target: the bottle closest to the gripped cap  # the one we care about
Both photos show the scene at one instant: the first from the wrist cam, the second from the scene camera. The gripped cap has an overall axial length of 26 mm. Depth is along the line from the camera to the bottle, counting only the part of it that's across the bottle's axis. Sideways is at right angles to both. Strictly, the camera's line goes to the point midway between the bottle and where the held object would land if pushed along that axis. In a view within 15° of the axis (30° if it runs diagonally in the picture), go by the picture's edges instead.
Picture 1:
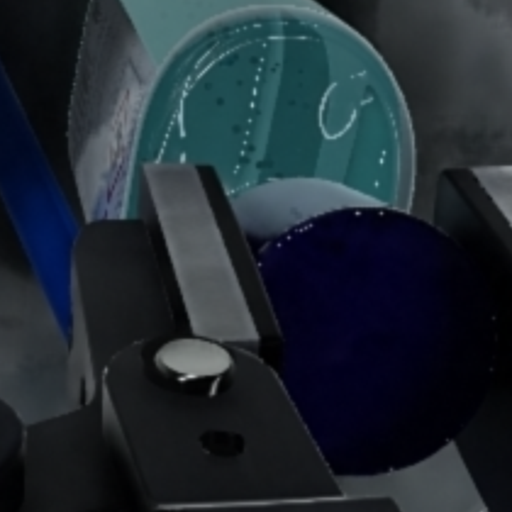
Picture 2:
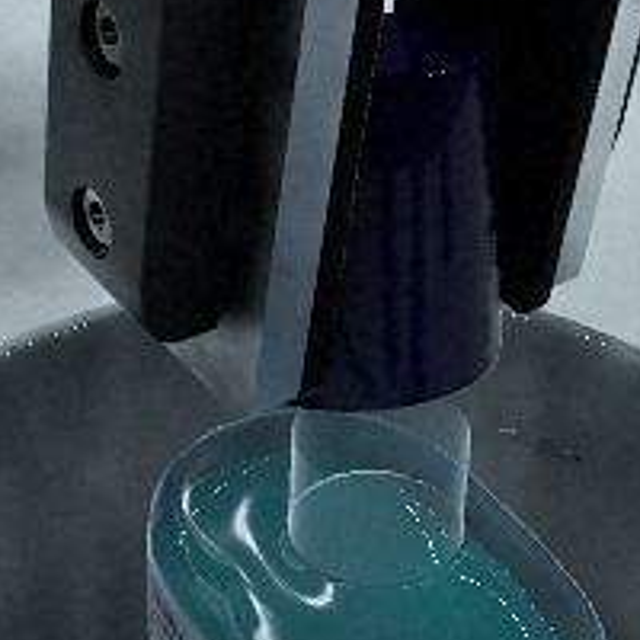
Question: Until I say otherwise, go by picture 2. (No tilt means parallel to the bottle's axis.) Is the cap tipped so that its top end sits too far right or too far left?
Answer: left

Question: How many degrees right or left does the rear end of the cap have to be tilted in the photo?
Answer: 5° right.

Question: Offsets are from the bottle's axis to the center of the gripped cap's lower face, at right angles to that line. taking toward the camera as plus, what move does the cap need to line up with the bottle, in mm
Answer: +1 mm

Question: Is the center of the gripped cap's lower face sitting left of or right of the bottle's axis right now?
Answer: Left

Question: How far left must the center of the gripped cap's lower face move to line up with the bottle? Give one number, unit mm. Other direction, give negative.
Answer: -2

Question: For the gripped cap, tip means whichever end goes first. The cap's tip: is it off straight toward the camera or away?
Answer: Toward, by 7°.
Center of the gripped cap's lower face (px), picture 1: [297, 291]
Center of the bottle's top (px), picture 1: [275, 256]
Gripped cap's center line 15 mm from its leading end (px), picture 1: [332, 319]
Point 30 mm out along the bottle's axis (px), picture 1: [332, 355]
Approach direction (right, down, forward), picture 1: [0.01, -0.29, 0.96]
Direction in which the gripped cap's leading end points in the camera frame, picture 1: [0.00, -0.14, 0.99]
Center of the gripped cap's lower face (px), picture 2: [366, 351]
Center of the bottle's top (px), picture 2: [380, 525]
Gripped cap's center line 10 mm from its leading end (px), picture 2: [360, 238]
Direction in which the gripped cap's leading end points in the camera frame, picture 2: [0.03, 0.96, 0.29]
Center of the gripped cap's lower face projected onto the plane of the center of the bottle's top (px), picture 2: [359, 518]
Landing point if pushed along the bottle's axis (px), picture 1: [267, 240]

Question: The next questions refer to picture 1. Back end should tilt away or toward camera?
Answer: away

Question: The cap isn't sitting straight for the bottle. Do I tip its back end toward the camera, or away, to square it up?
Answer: Away
